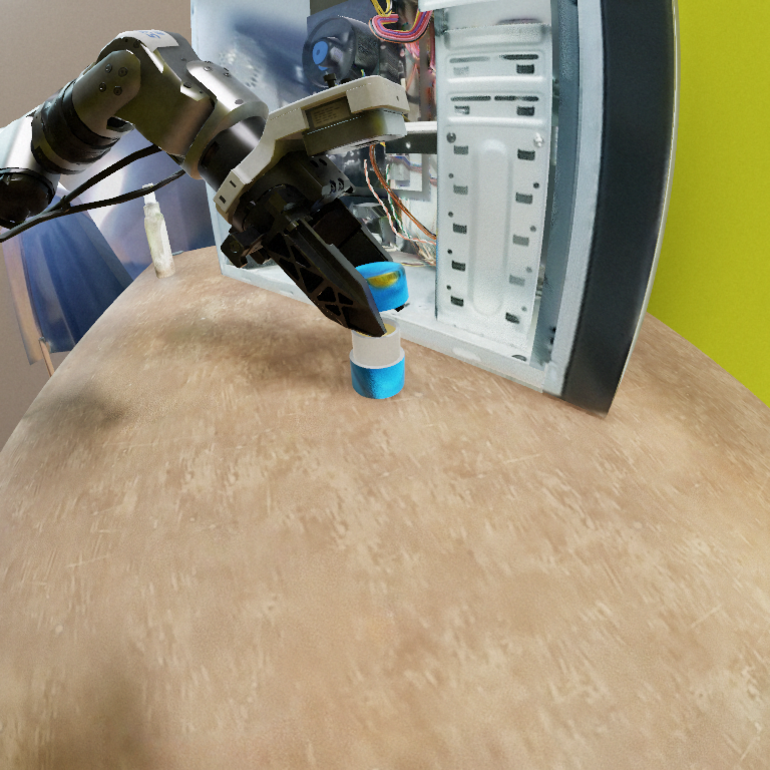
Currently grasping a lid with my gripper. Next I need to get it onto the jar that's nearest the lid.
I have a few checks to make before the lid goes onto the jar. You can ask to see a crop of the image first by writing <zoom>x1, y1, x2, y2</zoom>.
<zoom>300, 250, 430, 380</zoom>
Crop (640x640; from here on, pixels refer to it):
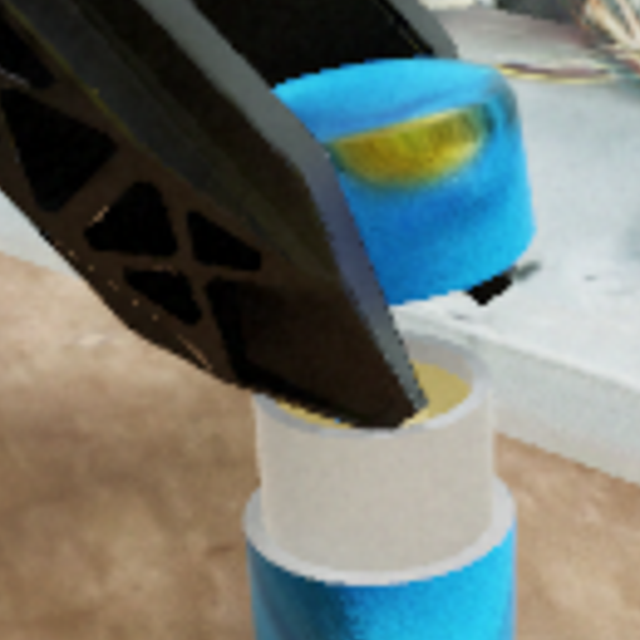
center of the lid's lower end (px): [391, 254]
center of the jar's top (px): [372, 381]
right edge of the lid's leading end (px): [537, 232]
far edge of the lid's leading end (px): [389, 206]
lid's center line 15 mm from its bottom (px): [370, 130]
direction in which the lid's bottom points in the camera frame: [0.15, 0.83, 0.54]
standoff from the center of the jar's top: 11.7 mm
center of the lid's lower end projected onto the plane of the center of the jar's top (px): [395, 346]
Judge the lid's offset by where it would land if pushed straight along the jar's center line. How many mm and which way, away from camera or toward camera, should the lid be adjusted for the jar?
8.8 mm toward the camera.
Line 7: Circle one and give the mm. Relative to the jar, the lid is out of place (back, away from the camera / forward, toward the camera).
Back, away from the camera, 8.8 mm
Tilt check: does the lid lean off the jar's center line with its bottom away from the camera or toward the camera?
toward
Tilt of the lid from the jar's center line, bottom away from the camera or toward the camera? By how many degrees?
toward, 2°
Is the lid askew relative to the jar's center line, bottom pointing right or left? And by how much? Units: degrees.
right, 7°
